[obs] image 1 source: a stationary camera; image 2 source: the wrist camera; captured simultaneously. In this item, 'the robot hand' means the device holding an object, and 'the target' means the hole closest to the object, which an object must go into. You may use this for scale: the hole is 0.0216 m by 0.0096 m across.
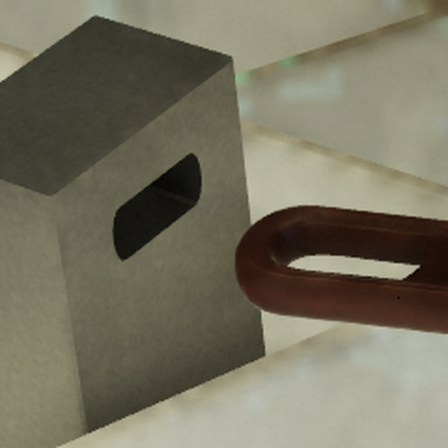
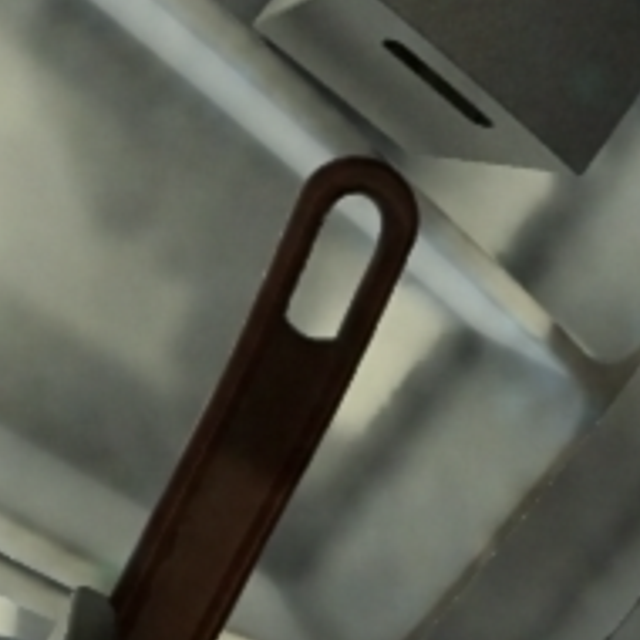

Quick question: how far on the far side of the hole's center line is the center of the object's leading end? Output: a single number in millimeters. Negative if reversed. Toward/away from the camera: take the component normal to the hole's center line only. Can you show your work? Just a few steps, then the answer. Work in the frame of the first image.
The first image: leading end at (240, 252), hole at (157, 206)
The second image: leading end at (382, 161), hole at (438, 83)
Let g be the gap along the axis, d the offset away from the first image's camera, and s the offset downward in the first image
s ≈ 2.4 mm
In the first image it looks 14.1 mm out along the axis: 0.82 g + 0.57 d = 14.1
In the second image it looks 0.3 mm across the axis (right is positive): 0.56 d - 0.83 s = 0.3
Solving: g = 14.4 mm, d = 4.1 mm
Final answer: 4.1

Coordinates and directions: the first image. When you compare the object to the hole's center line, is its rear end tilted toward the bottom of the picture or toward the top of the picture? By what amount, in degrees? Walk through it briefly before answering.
Leading end at (240, 252)
30 mm back along its center line: (425, 276)
If it were straight, that would be at (405, 310)
The difference has a component of 38.5 px toward the top of the picture
At about 6.88 px/mm, that's 38.5 / 6.88 = 5.6 mm
Its rear end leans asin(5.6 / 30) = 11° that way, so its leading end points toward the bottom of the picture
Final answer: Up, 11°

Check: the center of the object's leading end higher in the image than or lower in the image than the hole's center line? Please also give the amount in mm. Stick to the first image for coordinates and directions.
Lower, 2.4 mm

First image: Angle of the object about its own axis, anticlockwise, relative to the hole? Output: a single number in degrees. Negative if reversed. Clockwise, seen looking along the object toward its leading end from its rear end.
5

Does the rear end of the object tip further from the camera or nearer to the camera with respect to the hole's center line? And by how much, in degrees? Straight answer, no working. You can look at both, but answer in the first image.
Further, 7°

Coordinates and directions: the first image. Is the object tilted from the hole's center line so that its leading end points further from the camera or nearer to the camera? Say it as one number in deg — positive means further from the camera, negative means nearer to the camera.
-7
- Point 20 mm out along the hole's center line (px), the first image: (262, 243)
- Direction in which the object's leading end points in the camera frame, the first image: [-0.85, -0.11, 0.51]
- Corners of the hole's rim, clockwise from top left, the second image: (376, 40), (394, 36), (500, 128), (477, 127)
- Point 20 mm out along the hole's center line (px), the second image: (360, 186)
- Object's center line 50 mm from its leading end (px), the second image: (247, 450)
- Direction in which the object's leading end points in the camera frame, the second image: [0.42, -0.91, -0.05]
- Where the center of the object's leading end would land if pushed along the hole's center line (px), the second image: (435, 90)
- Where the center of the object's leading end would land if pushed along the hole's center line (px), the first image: (167, 226)

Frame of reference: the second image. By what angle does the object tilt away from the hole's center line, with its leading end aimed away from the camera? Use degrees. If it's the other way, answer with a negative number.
0
